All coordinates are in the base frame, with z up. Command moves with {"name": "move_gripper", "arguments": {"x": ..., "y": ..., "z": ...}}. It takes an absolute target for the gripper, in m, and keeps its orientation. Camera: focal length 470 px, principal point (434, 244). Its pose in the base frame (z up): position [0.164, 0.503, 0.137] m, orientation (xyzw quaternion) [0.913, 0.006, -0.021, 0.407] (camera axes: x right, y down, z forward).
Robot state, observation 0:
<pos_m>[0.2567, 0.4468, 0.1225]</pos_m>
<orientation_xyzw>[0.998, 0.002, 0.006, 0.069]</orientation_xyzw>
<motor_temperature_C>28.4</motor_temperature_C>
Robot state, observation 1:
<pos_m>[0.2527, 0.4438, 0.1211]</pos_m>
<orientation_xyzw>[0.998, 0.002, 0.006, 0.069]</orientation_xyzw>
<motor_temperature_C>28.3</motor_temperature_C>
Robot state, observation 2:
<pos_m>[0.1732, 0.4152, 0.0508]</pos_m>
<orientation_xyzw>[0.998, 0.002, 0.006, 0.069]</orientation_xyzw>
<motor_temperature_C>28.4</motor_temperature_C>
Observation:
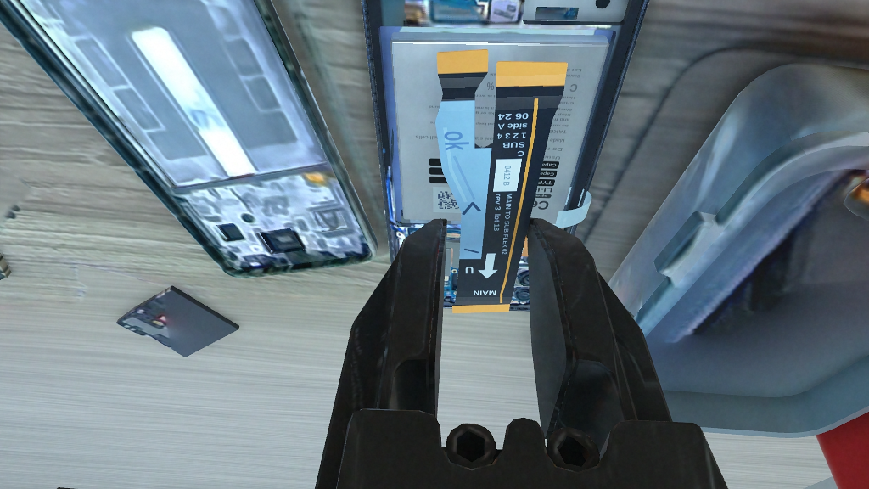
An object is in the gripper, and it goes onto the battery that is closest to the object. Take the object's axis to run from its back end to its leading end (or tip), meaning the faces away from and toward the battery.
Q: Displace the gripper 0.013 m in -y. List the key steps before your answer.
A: Now at [0.1732, 0.4152, 0.0508]
Move by [0.0000, -0.0130, 0.0000]
x: 0.1732 + 0.0000 = 0.1732
y: 0.4152 - 0.0130 = 0.4022
z: 0.0508 + 0.0000 = 0.0508
So: {"name": "move_gripper", "arguments": {"x": 0.1732, "y": 0.4022, "z": 0.0508}}
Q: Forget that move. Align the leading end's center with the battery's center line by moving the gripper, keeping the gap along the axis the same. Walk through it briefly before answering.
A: Now at [0.1732, 0.4152, 0.0508]
Move by [0.0008, -0.0066, 0.0000]
x: 0.1732 + 0.0008 = 0.1740
y: 0.4152 - 0.0066 = 0.4086
z: 0.0508 + 0.0000 = 0.0508
So: {"name": "move_gripper", "arguments": {"x": 0.1740, "y": 0.4086, "z": 0.0508}}
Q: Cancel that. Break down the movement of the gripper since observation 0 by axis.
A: [-0.0835, -0.0316, -0.0717]
